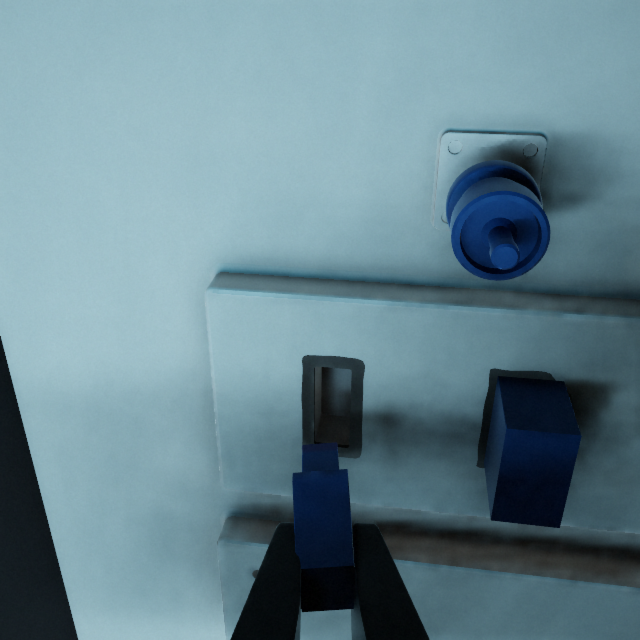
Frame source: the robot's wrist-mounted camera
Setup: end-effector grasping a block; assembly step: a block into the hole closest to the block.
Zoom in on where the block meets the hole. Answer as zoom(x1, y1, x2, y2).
zoom(140, 280, 500, 640)
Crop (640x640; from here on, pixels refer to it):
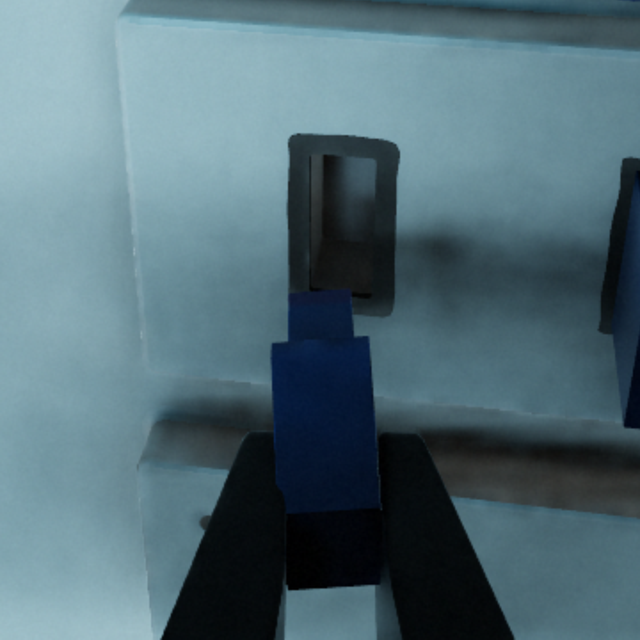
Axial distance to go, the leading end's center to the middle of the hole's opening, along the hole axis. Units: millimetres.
10 mm
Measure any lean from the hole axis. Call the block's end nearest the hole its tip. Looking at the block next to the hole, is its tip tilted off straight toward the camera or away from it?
Its tip is tilted off away from the camera.
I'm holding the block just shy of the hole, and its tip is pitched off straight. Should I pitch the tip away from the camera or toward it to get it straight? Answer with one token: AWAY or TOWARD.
TOWARD
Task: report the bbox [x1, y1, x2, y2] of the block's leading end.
[288, 288, 361, 424]
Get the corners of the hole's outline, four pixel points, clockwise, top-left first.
(309, 152), (376, 158), (372, 299), (309, 293)
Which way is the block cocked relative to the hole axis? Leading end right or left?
left
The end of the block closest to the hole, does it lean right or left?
It leans left.
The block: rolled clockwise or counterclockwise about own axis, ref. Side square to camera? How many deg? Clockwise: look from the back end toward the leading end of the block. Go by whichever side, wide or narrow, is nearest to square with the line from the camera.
counterclockwise, 2.8 deg
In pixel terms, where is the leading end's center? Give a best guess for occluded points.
(326, 358)
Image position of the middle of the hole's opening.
(341, 228)
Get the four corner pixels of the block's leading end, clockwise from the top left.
(288, 292), (350, 288), (361, 420), (302, 424)
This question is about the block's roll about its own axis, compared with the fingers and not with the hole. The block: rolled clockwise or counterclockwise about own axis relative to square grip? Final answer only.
counterclockwise
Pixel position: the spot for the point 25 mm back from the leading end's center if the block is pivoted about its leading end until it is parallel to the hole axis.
(288, 545)
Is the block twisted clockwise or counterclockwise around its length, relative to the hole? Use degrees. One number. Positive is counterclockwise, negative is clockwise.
4.7
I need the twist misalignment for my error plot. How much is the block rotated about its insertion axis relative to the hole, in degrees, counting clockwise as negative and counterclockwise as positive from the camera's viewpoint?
4.7°
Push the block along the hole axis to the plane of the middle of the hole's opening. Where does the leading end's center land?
(338, 299)
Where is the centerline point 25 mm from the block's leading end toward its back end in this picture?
(332, 542)
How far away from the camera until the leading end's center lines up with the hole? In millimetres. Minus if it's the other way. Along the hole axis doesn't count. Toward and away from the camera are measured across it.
-10
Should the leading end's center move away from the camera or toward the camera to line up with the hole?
toward
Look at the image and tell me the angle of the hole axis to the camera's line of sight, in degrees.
36.6 deg
